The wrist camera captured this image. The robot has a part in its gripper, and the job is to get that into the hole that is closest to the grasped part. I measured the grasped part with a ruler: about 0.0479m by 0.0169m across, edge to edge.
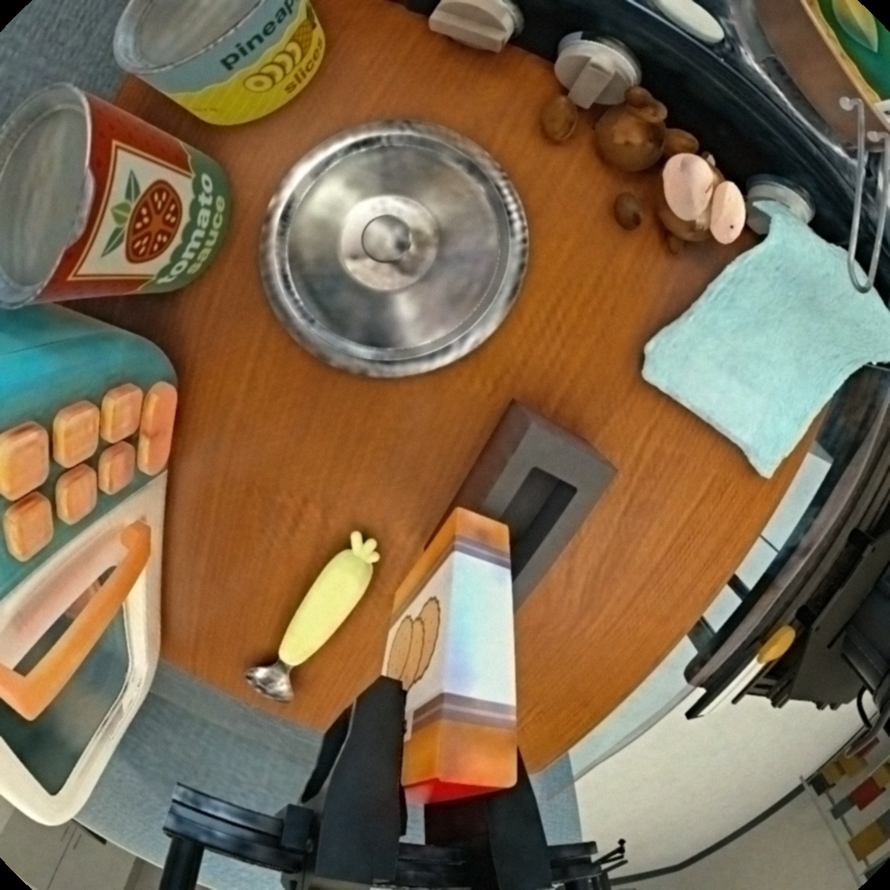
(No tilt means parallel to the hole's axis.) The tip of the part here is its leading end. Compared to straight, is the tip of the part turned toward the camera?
Yes

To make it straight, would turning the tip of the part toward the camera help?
No

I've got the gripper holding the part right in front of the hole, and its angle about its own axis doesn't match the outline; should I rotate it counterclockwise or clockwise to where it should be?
Rotate it 2° clockwise.

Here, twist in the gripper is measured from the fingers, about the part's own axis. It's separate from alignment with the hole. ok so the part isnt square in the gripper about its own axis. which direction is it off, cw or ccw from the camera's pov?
ccw

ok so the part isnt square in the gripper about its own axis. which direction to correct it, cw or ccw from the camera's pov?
cw
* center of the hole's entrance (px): (517, 536)
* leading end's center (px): (446, 561)
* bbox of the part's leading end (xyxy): [395, 502, 509, 604]
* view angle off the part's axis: 50°
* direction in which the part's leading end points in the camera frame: [0.07, -0.56, 0.82]
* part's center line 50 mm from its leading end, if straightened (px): (451, 685)
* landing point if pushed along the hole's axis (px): (446, 540)
